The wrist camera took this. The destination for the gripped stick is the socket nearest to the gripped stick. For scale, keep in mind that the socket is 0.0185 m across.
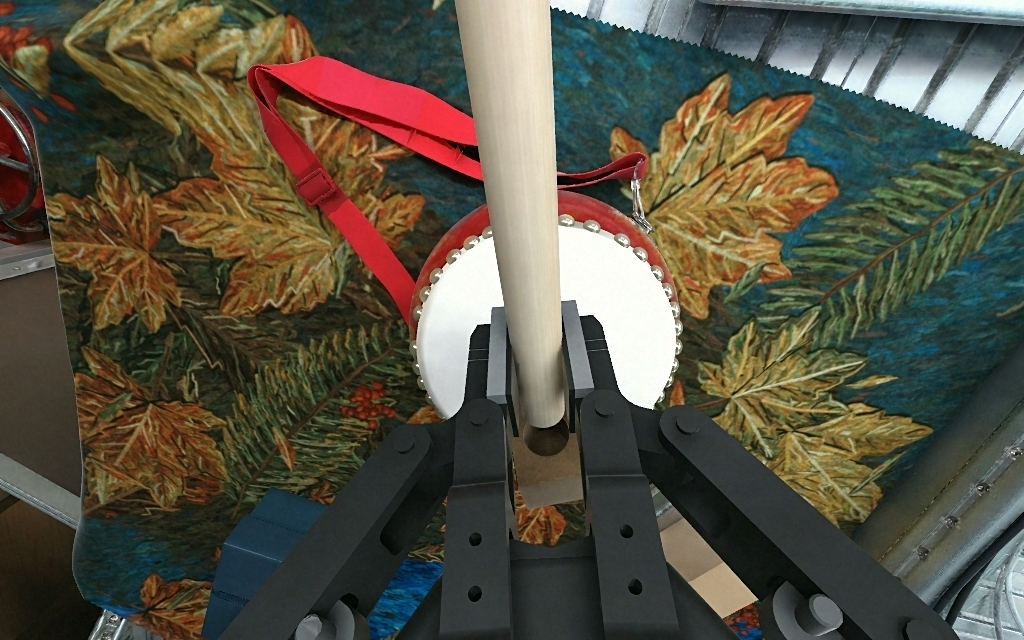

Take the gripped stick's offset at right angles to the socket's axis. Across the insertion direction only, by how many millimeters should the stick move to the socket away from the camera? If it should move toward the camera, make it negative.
+0.8 mm

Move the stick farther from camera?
Yes

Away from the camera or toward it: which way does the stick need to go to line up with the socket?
away

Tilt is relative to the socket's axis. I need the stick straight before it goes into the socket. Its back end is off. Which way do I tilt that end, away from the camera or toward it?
Toward the camera.

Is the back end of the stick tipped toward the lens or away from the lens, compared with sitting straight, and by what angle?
Away from the lens, 14°
